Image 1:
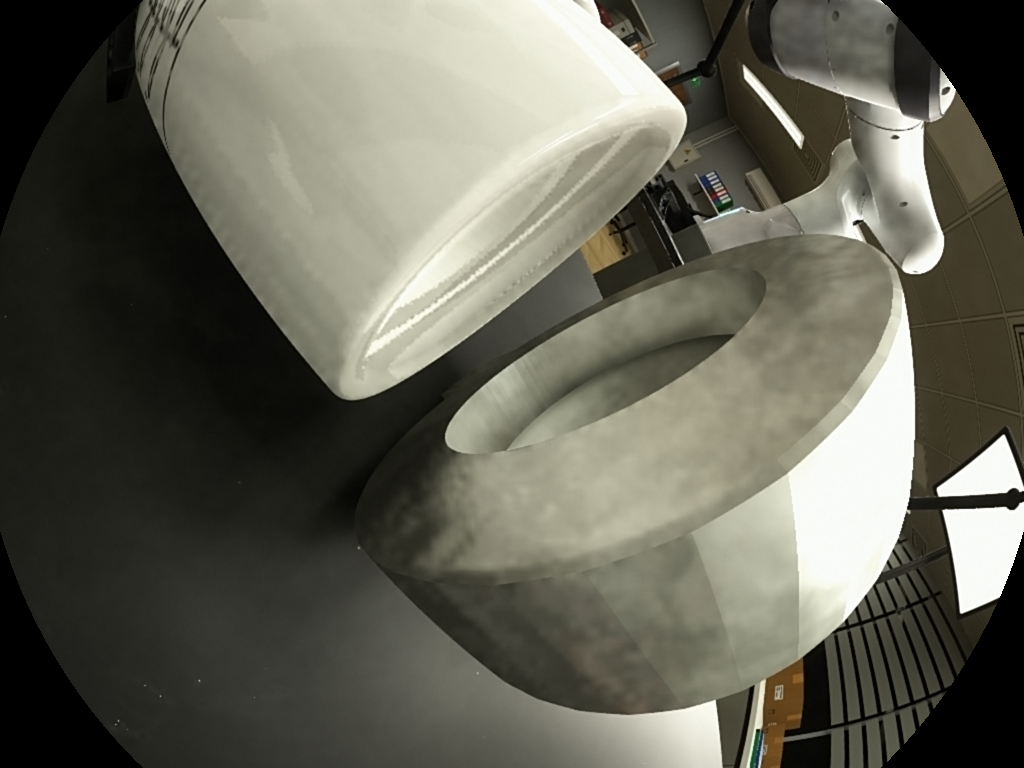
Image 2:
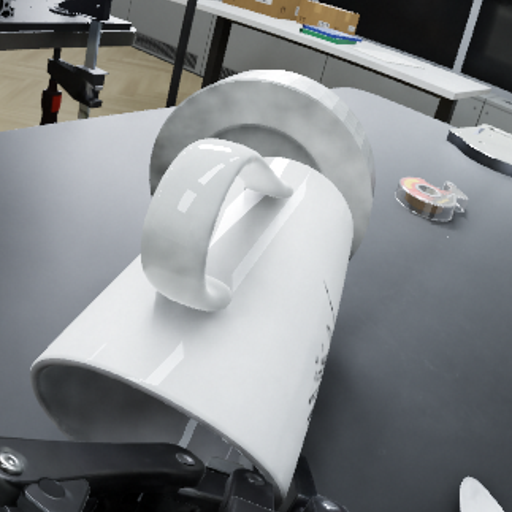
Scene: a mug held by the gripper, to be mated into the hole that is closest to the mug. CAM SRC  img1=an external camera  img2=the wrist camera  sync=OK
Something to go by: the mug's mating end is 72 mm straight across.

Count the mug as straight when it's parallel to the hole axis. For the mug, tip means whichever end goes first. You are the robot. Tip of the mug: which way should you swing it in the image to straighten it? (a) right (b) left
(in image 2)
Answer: b

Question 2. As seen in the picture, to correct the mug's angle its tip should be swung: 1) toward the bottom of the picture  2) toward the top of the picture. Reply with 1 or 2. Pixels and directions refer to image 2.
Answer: 1

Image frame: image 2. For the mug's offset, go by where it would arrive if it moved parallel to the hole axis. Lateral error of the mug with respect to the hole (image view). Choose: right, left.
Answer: Right

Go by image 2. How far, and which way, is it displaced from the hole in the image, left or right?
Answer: 20.0 mm right

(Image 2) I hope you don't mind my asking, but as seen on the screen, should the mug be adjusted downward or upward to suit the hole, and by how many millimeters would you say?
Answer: Upward, 2.5 mm

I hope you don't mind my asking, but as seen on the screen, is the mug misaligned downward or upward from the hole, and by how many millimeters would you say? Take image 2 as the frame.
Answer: Downward, 2.5 mm

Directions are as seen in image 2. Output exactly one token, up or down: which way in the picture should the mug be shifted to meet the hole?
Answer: up
